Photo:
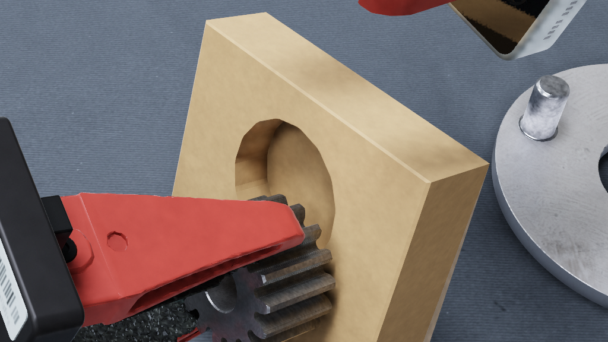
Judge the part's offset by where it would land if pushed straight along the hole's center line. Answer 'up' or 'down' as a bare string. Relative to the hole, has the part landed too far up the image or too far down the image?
down
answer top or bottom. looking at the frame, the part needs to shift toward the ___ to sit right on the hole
top
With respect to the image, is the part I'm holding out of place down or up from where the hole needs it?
down
